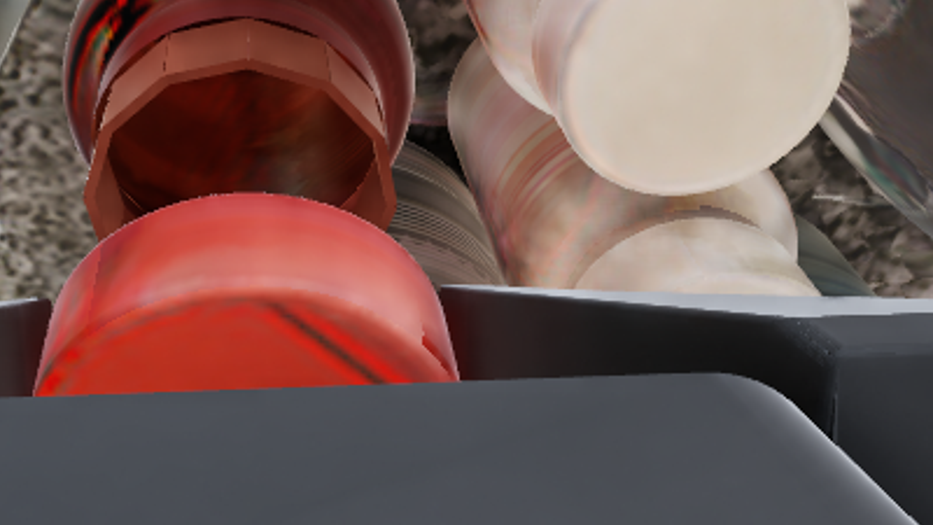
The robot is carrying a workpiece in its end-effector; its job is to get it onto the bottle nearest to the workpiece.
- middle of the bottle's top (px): (241, 202)
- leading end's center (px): (249, 349)
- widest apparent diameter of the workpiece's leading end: 395 px
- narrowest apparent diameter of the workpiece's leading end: 292 px
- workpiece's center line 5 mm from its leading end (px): (249, 379)
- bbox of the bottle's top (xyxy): [86, 61, 395, 322]
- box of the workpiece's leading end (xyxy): [49, 187, 444, 480]
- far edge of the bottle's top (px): (243, 323)
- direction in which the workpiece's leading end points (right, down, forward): [-0.05, -0.55, 0.83]
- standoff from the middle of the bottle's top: 19.9 mm
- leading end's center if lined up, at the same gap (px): (242, 294)
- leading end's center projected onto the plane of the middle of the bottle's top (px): (248, 252)
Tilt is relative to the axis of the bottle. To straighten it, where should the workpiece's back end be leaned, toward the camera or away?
It should be leaned toward the camera.
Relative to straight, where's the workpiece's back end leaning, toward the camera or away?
It's leaning away from the camera.
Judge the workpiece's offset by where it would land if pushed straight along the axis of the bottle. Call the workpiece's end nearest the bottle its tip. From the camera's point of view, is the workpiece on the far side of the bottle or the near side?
The far side
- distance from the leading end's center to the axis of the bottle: 8.1 mm
